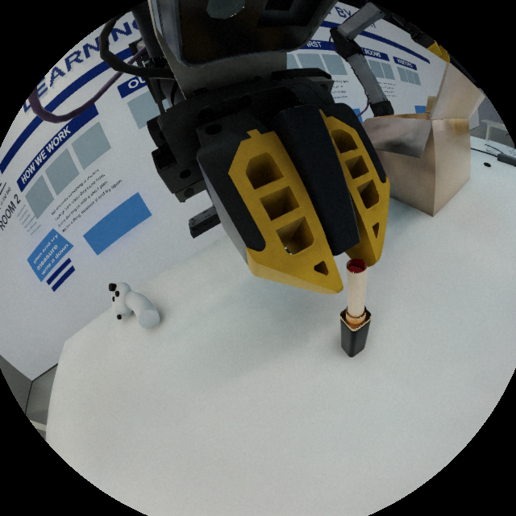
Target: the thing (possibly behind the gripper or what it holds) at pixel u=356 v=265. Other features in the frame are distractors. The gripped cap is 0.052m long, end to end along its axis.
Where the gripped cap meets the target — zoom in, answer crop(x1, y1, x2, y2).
crop(260, 140, 410, 290)
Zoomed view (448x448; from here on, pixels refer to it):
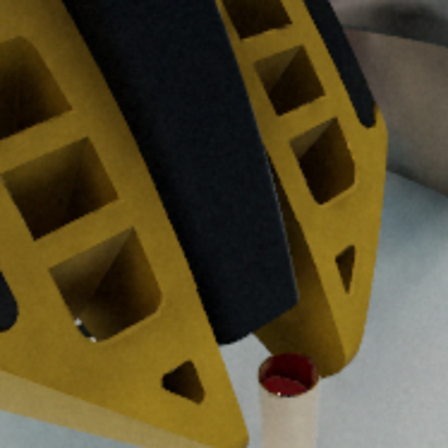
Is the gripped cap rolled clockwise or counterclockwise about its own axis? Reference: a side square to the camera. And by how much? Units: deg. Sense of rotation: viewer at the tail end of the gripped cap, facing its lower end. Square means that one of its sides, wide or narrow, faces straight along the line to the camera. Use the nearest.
Counterclockwise, 31 deg
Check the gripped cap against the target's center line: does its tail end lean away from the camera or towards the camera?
Away
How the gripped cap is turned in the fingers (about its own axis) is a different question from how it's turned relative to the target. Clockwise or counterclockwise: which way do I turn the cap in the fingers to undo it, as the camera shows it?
counterclockwise
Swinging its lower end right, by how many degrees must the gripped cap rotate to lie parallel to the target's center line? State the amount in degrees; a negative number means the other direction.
-6
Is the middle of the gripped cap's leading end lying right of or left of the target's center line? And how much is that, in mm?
Left, 7.1 mm
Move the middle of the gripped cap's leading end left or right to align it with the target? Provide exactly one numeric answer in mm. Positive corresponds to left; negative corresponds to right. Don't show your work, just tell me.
-7.1
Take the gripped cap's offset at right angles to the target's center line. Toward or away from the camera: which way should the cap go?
Toward the camera
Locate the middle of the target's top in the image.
(288, 373)
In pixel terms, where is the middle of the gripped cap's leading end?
(233, 307)
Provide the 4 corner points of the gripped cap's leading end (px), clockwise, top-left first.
(162, 317), (240, 272), (308, 298), (222, 351)
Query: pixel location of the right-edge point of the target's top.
(320, 370)
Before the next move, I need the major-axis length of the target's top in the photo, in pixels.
63 px
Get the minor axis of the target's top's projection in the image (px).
46 px
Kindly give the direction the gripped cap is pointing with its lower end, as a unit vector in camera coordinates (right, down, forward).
[0.40, 0.82, 0.40]
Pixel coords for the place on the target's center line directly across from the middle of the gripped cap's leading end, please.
(286, 318)
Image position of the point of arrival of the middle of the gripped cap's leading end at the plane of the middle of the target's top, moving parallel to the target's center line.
(239, 361)
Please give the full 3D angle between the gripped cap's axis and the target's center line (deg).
11 deg
